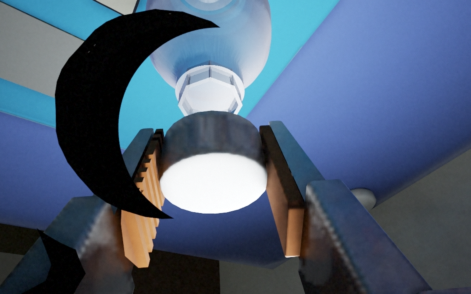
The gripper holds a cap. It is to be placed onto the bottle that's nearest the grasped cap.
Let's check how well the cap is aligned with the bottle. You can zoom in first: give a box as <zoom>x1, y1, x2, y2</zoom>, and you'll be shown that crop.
<zoom>90, 0, 330, 240</zoom>
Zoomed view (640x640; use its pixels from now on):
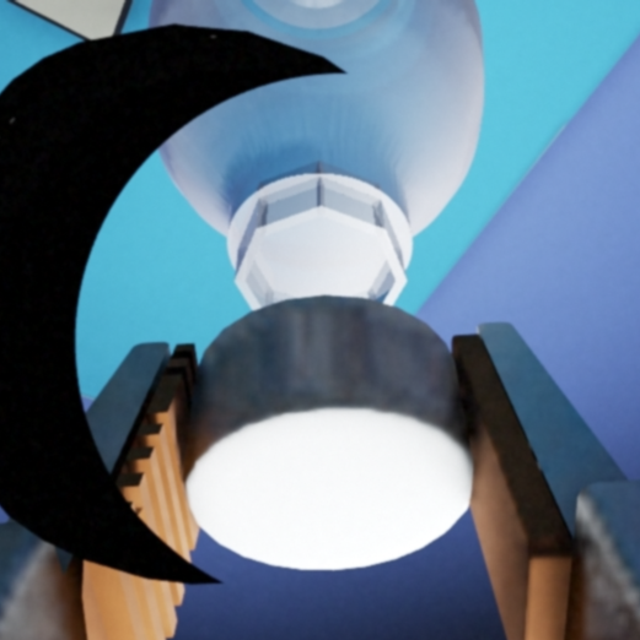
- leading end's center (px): (328, 386)
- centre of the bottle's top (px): (322, 281)
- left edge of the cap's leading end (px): (196, 389)
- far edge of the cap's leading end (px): (329, 462)
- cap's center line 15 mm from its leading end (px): (331, 494)
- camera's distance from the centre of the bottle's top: 11.2 cm
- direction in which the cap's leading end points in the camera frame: [-0.08, -0.75, 0.65]
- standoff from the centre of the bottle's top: 26.3 mm
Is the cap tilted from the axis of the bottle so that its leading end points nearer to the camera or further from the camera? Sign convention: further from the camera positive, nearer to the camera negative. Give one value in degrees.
-2.8
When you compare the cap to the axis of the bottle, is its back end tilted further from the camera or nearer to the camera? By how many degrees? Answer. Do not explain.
further, 2.8°
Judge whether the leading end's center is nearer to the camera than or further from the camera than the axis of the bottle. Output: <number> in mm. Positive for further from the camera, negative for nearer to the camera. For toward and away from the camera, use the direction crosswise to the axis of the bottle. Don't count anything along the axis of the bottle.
-5.2
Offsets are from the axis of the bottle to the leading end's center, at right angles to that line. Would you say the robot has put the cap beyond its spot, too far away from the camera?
No
